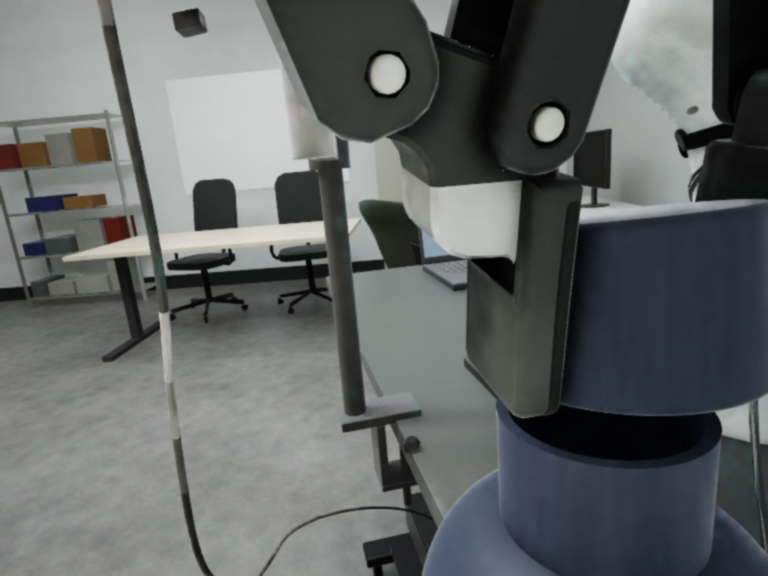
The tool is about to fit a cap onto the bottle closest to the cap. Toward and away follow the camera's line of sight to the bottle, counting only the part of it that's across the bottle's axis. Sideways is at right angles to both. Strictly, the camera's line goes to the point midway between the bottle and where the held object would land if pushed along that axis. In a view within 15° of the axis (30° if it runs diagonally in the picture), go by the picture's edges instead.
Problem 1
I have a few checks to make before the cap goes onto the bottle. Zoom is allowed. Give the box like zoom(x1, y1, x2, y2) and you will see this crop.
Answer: zoom(348, 70, 768, 490)
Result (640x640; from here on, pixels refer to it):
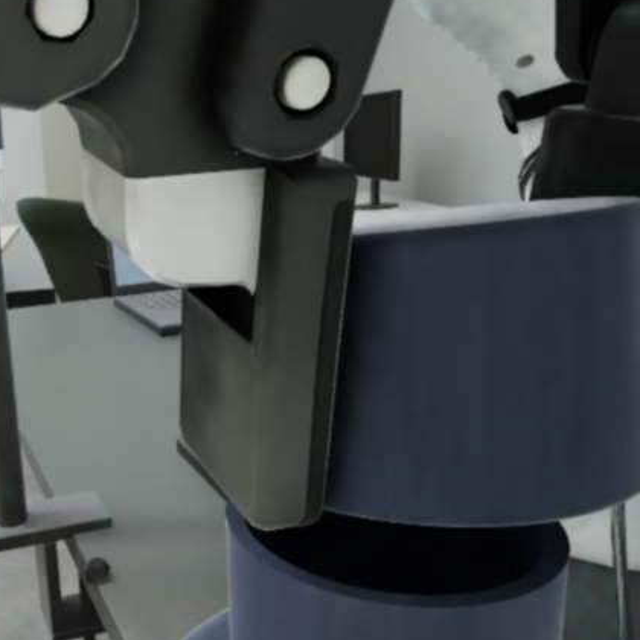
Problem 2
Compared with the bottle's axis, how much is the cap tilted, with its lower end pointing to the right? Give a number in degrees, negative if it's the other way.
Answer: 4
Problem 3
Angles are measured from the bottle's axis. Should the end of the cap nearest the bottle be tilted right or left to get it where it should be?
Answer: left
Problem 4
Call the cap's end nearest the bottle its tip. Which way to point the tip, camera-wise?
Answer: Away from the camera.
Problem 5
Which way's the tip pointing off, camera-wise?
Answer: Toward the camera.
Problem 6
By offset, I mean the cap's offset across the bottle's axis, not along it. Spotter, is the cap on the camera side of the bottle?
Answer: No
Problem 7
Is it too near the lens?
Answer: No
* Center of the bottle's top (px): (383, 514)
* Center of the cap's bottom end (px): (430, 456)
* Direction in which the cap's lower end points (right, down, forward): [0.12, 0.98, 0.14]
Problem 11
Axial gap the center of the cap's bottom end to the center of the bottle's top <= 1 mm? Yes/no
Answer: No
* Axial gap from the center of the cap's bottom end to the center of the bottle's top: 0.006 m
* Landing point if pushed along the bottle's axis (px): (428, 501)
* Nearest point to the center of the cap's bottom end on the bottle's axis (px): (384, 469)
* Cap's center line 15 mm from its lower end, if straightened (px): (434, 334)
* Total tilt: 6°
